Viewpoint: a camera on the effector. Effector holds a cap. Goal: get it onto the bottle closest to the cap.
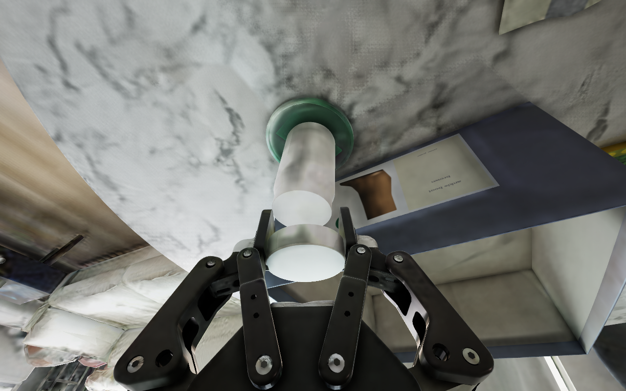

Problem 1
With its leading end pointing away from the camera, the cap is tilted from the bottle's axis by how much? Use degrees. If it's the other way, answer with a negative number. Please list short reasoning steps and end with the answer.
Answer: Leading end at (305, 246)
10 mm back along its center line: (305, 260)
If it were straight, that would be at (304, 260)
The difference has a component of 0.3 px away from the camera
At about 0.84 px/mm, that's 0.3 / 0.84 = 0.4 mm
Its back end leans asin(0.4 / 10) = 2° that way, so its leading end points toward the camera
Answer: -2
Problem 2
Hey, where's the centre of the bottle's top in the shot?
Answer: (301, 212)
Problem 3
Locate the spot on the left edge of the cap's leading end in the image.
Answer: (267, 245)
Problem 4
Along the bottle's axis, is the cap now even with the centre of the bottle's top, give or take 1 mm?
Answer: No
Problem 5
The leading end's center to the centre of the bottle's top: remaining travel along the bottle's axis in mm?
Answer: 27.7 mm
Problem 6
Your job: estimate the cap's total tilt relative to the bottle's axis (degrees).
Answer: 6°
